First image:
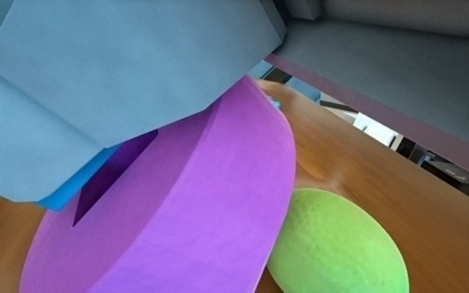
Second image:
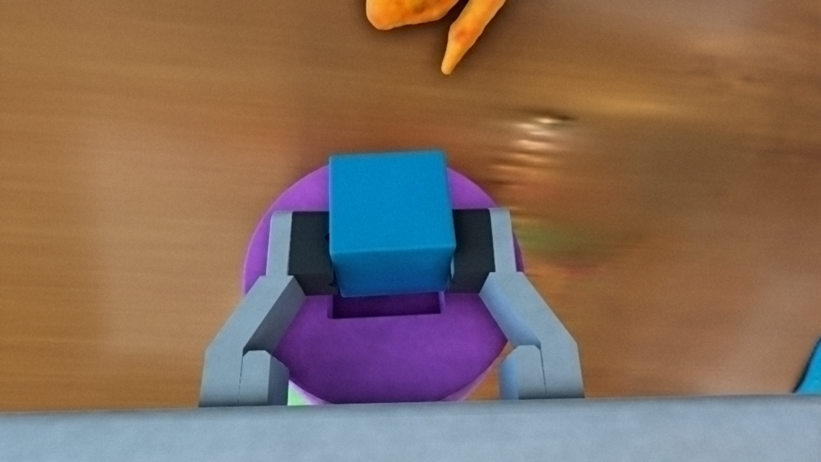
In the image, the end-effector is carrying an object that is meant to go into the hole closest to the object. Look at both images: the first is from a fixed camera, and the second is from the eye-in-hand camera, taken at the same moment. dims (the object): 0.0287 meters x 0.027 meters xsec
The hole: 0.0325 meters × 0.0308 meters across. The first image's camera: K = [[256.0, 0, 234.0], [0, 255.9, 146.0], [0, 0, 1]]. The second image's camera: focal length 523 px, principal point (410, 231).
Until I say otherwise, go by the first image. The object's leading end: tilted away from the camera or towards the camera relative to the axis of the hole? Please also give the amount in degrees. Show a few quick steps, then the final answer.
If it were straight, the object would be seen about 78° from end-on
It's seen about 77° from end-on
Its back end leans 78 - 77 = 1° towards the camera, so its leading end points away from the camera
Answer: away, 1 degree
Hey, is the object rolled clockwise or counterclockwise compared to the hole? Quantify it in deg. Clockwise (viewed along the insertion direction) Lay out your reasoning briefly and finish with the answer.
Across its leading end, its midline runs from (68, 180) to (131, 111)
Matched to the hole, that would run from (68, 179) to (131, 111)
So it's rolled about 1° counterclockwise
Answer: counterclockwise, 1 degree
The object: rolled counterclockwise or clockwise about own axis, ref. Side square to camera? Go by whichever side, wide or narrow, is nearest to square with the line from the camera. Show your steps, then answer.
Across its leading end, its midline runs from (68, 180) to (131, 111)
Square to the camera, that would run from (67, 188) to (128, 107)
So it's rolled about 25° clockwise
Answer: clockwise
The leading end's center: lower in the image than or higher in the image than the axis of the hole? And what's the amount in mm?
lower, 1.7 mm
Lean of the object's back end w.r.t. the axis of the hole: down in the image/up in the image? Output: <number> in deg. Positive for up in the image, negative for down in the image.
1
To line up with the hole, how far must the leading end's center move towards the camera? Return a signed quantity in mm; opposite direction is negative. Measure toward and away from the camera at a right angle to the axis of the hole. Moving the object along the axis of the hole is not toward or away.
3.2
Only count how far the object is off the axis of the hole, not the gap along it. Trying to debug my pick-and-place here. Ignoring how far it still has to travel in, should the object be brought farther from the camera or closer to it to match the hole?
Closer
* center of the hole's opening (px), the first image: (116, 149)
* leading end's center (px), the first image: (99, 146)
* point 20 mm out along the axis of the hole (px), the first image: (39, 104)
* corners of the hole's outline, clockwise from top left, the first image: (149, 91), (158, 134), (71, 228), (89, 158)
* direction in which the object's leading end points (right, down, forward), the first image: [0.62, 0.54, 0.57]
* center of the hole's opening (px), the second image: (384, 265)
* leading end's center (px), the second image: (391, 250)
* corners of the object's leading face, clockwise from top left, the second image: (340, 212), (437, 206), (446, 292), (341, 298)
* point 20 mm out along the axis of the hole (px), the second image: (383, 231)
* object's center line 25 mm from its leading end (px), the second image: (390, 206)
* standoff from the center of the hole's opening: 3.3 mm
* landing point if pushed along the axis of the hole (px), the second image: (391, 255)
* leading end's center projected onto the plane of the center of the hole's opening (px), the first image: (110, 152)
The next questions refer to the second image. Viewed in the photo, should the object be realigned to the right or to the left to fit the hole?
Left
